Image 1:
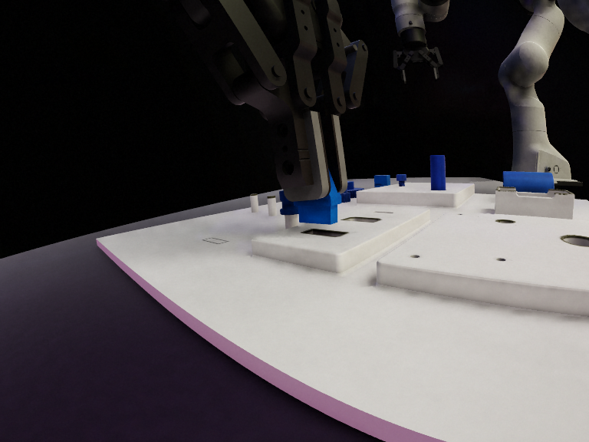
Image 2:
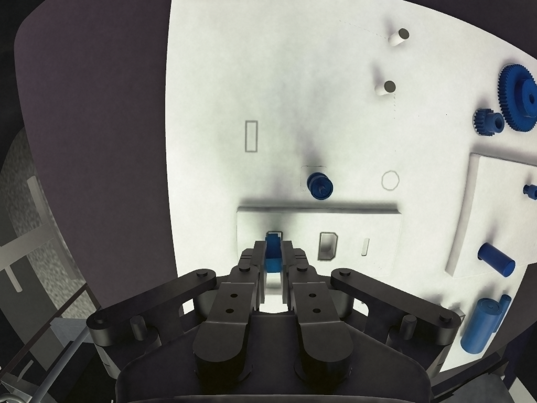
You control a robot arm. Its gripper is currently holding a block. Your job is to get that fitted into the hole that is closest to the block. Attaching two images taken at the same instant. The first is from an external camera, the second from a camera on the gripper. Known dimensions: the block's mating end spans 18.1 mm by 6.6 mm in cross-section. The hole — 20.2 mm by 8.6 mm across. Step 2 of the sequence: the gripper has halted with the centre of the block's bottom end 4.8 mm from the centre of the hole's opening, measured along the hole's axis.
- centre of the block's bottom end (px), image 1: [318, 222]
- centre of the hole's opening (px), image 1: [323, 232]
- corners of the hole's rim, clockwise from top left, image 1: [301, 232], [312, 229], [346, 232], [336, 236]
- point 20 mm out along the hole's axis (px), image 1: [321, 190]
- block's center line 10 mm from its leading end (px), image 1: [317, 201]
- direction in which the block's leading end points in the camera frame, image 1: [0.06, 0.98, 0.18]
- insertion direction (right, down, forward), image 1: [0.07, 0.98, 0.17]
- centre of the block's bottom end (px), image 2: [273, 245]
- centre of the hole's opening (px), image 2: [274, 246]
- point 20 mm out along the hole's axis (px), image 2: [274, 260]
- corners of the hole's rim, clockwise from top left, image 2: [268, 232], [281, 232], [280, 259], [267, 259]
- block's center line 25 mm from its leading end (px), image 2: [274, 264]
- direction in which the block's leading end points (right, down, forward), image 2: [0.01, -0.28, 0.96]
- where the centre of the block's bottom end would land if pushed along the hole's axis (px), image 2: [273, 242]
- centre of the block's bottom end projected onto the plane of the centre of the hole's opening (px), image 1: [318, 232]
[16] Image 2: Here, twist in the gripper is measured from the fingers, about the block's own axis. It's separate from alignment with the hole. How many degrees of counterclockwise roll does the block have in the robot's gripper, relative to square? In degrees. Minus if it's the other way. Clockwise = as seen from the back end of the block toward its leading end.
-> 4
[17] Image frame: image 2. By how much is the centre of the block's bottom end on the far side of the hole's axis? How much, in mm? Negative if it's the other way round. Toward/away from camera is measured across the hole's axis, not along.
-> -2.7
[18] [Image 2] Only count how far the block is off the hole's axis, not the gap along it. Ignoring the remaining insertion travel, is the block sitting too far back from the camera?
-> No.
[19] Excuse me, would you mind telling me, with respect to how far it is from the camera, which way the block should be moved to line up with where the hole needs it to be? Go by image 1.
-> Nearer the camera
